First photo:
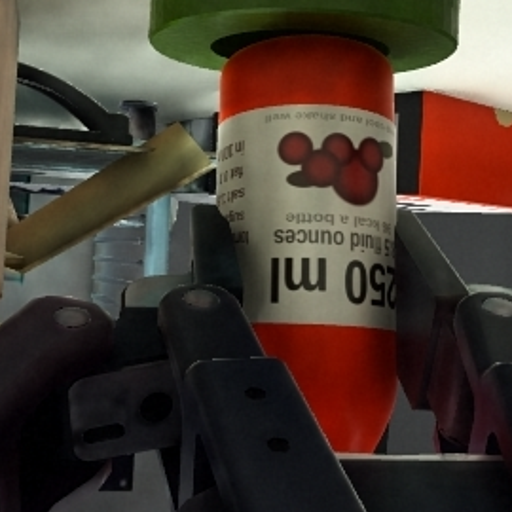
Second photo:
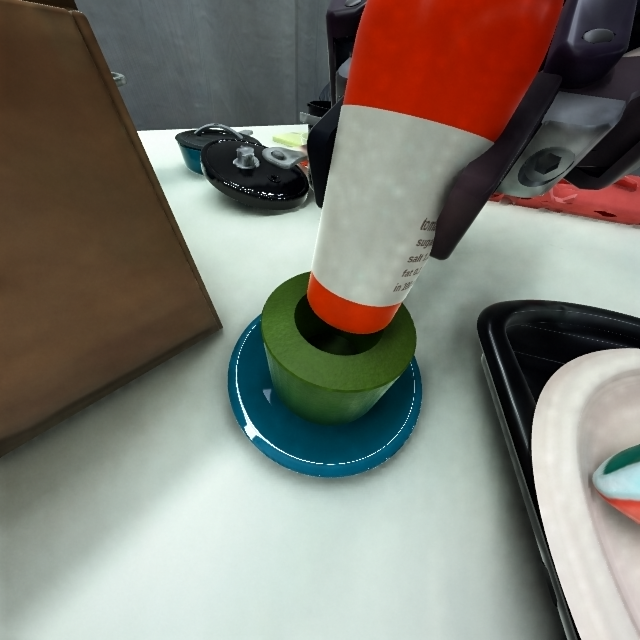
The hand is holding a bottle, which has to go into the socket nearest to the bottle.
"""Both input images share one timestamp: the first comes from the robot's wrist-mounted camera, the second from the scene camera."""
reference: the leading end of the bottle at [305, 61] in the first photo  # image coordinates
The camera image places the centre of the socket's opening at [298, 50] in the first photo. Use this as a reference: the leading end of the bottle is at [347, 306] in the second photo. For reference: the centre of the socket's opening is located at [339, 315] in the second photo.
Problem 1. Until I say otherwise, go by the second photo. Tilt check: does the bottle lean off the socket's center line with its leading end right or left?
Left
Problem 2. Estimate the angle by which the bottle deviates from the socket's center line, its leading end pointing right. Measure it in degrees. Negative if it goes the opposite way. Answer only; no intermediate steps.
-4
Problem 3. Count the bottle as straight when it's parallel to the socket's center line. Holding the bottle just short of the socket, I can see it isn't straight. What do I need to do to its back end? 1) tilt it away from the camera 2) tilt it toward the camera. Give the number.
2
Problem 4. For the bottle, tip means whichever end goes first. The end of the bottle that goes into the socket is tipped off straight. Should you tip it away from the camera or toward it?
away
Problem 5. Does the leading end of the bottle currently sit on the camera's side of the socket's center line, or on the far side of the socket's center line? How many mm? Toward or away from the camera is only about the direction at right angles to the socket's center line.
3 mm to the far side
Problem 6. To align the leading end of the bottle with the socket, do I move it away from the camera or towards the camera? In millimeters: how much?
3 mm towards
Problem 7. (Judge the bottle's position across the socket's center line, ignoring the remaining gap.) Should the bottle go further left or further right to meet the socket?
left
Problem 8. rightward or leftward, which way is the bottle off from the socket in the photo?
rightward
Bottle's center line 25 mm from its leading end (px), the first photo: [304, 184]
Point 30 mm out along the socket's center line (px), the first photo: [291, 198]
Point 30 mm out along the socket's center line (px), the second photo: [356, 247]
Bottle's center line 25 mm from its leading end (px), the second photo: [370, 246]
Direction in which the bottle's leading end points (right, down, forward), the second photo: [-0.20, 0.72, 0.66]
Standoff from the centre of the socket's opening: 3 mm
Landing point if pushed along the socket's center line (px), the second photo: [346, 311]
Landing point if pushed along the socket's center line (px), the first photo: [306, 47]
